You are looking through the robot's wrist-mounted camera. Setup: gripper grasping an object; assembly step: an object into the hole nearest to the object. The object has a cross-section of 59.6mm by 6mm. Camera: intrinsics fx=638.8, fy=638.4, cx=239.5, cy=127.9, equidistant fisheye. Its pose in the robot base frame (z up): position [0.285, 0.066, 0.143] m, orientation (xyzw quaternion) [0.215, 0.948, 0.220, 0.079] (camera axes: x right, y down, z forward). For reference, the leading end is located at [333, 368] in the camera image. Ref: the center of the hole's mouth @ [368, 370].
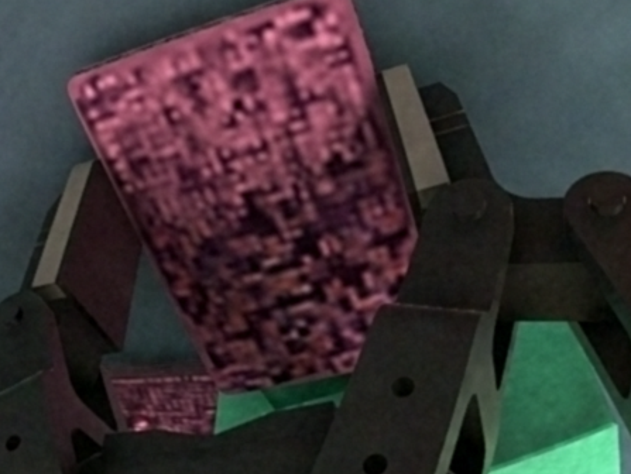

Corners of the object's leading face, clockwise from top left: [226, 381], [444, 332], [448, 348], [223, 397]

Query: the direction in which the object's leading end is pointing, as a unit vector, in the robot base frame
[0.09, 0.99, 0.09]

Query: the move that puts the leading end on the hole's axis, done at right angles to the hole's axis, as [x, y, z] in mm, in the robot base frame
[-7.3, 0.0, -2.1]
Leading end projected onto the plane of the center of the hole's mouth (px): [342, 384]

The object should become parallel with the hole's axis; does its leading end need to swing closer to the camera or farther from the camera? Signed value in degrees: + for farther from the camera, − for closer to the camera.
3.3

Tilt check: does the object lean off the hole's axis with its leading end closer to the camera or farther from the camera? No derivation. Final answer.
Closer

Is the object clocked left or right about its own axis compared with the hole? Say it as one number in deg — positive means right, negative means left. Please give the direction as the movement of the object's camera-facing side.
-1.2

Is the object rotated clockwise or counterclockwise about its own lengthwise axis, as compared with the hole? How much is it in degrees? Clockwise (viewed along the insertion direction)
1.2° clockwise

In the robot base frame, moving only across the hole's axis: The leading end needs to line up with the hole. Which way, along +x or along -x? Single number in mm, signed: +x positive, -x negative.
-7

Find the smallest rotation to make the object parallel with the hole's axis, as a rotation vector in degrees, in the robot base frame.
[-5, 0, 5]
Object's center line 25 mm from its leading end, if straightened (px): [293, 302]
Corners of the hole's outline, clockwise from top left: [259, 389], [480, 318], [488, 343], [258, 414]

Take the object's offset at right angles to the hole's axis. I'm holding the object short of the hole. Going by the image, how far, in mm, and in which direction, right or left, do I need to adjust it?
8 mm, right

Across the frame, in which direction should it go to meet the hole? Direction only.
right

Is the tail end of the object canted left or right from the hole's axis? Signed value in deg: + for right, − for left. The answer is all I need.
6.7
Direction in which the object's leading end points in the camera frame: [0.35, 0.88, 0.32]

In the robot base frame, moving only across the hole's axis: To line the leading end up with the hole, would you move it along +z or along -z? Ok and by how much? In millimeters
2 mm -z
